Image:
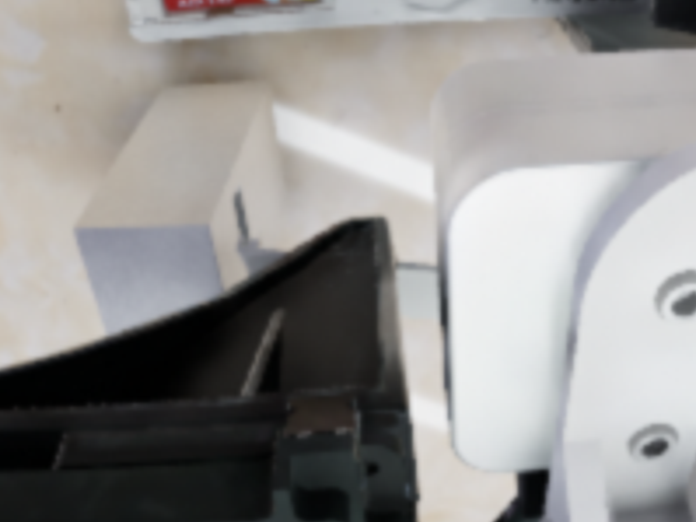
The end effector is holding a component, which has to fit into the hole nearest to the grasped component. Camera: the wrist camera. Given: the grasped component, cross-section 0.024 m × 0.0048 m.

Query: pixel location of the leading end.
x=252, y=269

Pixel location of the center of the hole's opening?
x=244, y=234

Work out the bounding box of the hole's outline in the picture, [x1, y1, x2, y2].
[233, 183, 255, 284]

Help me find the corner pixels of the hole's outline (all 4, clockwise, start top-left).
x=239, y=183, x=255, y=266, x=249, y=284, x=233, y=199

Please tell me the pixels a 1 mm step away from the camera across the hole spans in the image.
0.9

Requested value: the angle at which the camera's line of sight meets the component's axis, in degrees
65.0

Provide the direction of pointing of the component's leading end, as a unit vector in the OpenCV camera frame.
[-0.94, -0.07, 0.34]

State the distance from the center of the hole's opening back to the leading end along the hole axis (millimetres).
6

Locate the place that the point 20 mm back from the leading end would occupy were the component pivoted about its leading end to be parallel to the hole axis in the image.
x=331, y=268

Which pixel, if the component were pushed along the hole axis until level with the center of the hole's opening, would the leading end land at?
x=229, y=269

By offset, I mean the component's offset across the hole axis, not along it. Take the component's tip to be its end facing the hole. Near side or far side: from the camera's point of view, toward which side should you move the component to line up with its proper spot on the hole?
Far side

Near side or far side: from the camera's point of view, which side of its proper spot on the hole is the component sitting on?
Near side

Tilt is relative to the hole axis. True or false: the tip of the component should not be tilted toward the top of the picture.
True

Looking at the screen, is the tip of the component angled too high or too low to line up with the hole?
Too high

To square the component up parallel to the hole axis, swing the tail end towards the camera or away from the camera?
Away

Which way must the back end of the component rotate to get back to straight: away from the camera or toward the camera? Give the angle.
Away from the camera, 11.4°

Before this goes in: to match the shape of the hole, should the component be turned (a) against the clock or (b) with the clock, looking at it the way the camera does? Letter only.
b

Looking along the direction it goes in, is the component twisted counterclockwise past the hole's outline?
Yes.
